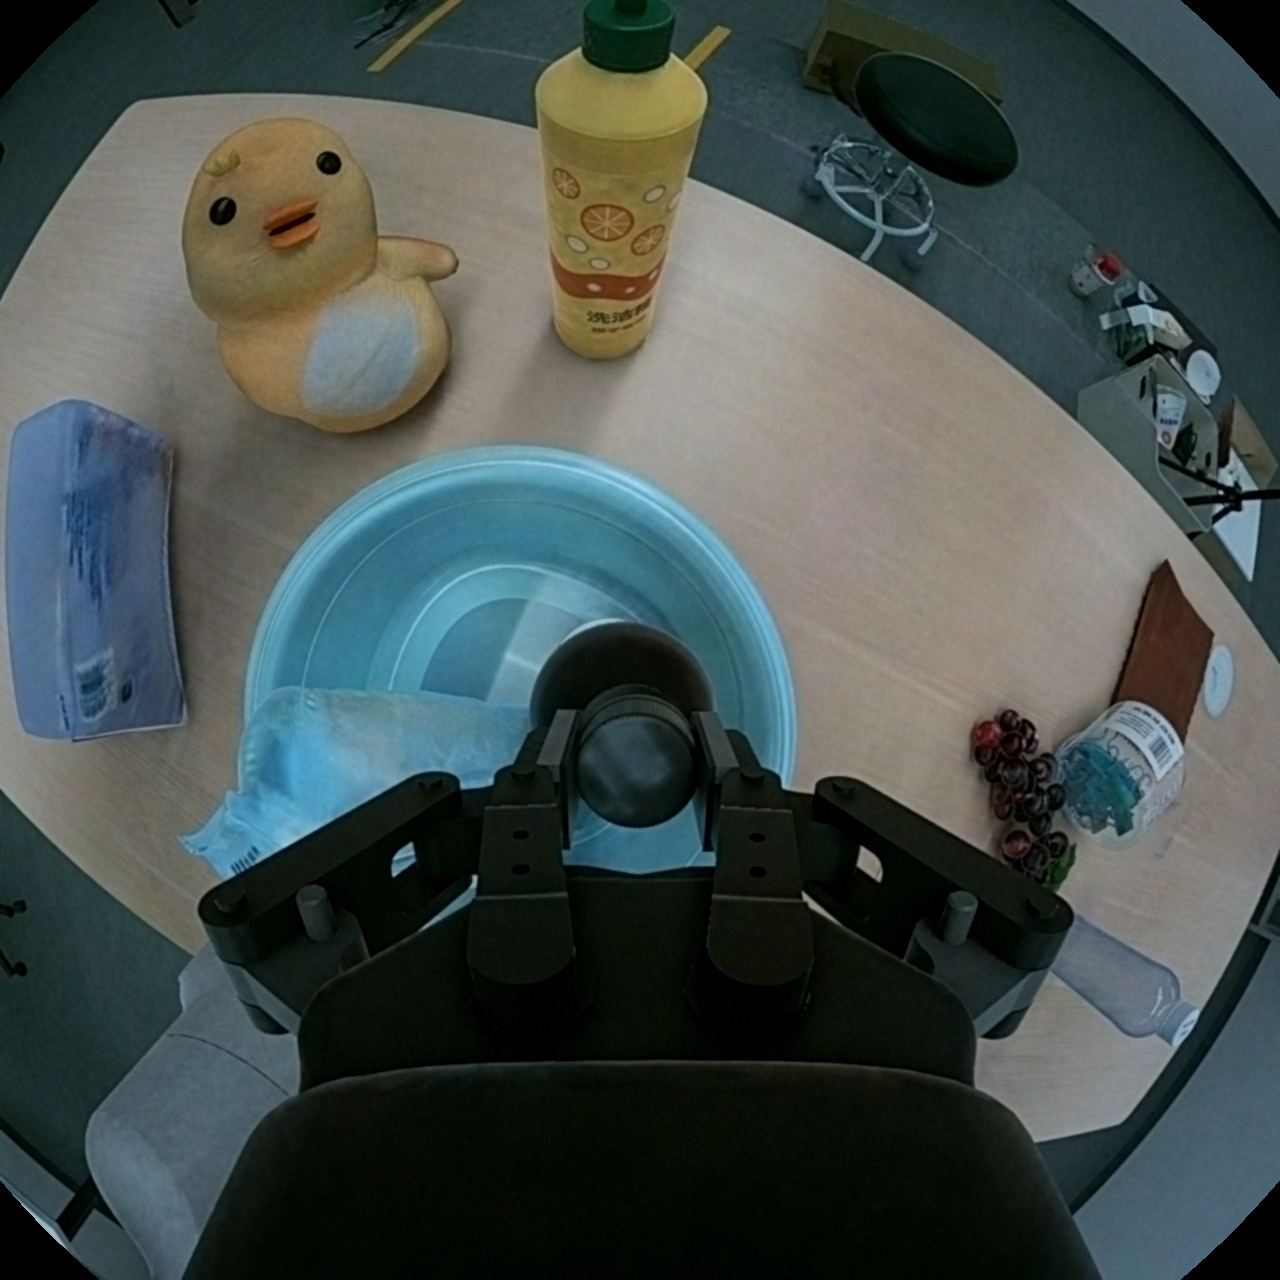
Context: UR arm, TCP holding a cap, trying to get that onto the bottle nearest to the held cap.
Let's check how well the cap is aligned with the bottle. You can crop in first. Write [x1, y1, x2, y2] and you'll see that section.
[530, 630, 760, 860]
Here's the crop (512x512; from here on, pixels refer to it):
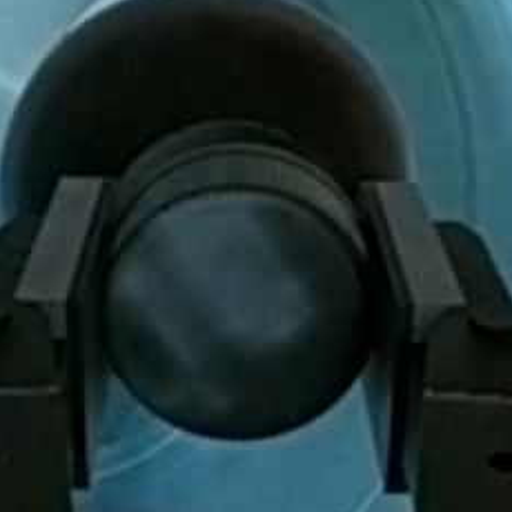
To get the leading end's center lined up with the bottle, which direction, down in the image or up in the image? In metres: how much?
0.000 m
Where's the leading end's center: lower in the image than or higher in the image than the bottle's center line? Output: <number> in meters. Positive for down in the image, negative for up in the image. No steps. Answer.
0.000
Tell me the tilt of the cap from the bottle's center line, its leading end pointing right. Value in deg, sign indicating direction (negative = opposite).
5
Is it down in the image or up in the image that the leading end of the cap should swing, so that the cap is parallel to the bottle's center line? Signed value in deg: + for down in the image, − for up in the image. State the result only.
5
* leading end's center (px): (238,268)
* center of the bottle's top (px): (227,246)
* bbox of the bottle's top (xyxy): [101, 122, 351, 365]
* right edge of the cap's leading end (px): (367,268)
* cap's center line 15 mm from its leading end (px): (238,313)
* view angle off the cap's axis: 19 degrees
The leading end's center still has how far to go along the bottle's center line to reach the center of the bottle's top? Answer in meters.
Hard to tell when looking along the axis: about 0.007 to 0.025 m. A look from the side would help.
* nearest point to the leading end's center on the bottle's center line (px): (234,268)
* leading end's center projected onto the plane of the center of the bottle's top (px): (231,247)
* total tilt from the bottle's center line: 7 degrees
